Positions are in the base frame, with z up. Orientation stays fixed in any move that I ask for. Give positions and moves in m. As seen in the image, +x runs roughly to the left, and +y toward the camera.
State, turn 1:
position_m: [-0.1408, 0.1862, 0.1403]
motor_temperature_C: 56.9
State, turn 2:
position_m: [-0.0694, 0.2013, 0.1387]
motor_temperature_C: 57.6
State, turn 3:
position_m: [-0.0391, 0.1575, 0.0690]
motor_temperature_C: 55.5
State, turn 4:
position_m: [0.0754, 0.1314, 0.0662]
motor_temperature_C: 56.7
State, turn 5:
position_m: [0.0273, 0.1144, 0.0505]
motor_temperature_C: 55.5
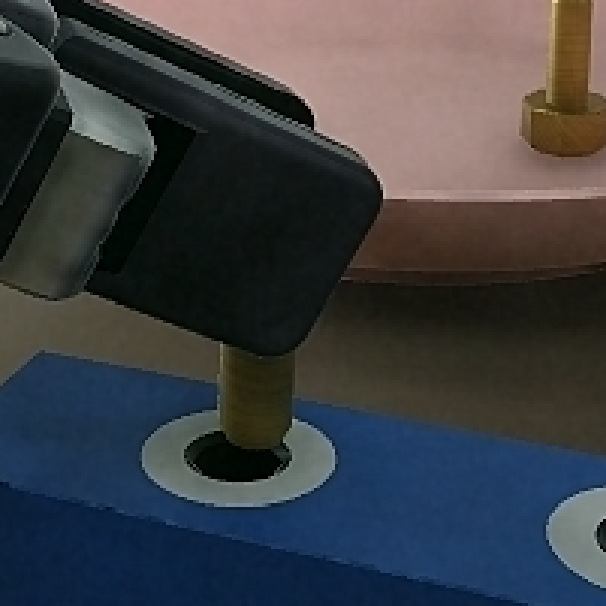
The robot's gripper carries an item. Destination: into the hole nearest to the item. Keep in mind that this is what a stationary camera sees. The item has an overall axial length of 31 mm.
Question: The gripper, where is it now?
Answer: [0.0273, 0.1144, 0.0505]
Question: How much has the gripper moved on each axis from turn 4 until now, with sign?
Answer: [-0.0481, -0.0170, -0.0157]
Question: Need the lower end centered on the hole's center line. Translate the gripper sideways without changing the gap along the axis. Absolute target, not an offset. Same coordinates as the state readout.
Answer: [0.0290, 0.1149, 0.0505]
